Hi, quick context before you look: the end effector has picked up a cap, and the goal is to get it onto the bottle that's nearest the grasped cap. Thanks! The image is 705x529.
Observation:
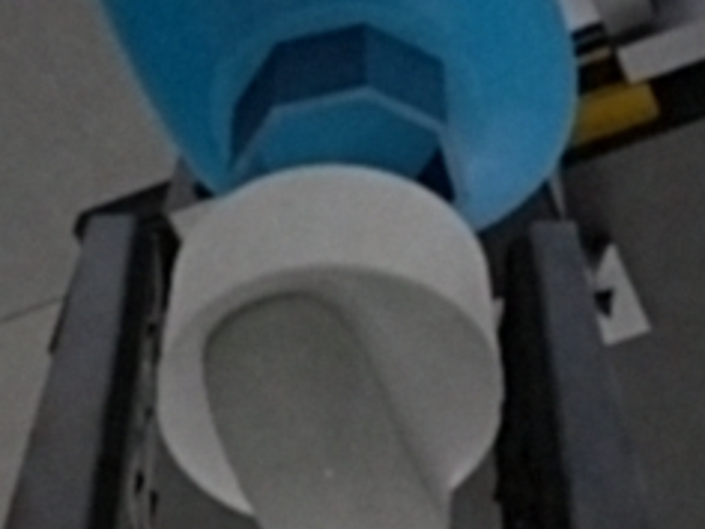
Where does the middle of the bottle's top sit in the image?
(349, 186)
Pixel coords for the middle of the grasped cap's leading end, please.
(331, 292)
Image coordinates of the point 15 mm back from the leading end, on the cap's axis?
(330, 399)
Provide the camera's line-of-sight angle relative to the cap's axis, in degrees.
41 deg
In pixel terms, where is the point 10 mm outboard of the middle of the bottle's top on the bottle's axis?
(350, 245)
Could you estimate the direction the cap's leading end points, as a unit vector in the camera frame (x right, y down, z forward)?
[-0.04, -0.48, 0.88]
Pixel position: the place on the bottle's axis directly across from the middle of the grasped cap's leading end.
(352, 305)
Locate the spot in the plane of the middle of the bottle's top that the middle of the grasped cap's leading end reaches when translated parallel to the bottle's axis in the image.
(330, 174)
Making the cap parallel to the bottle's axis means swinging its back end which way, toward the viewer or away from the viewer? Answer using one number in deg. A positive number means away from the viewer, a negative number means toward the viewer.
0
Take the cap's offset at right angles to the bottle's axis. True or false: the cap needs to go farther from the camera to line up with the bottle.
True
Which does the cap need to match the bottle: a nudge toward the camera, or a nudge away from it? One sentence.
It needs a nudge away from the camera.
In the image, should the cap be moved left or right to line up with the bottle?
Right
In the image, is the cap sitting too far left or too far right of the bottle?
Left
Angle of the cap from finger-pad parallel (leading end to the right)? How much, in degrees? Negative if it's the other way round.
0
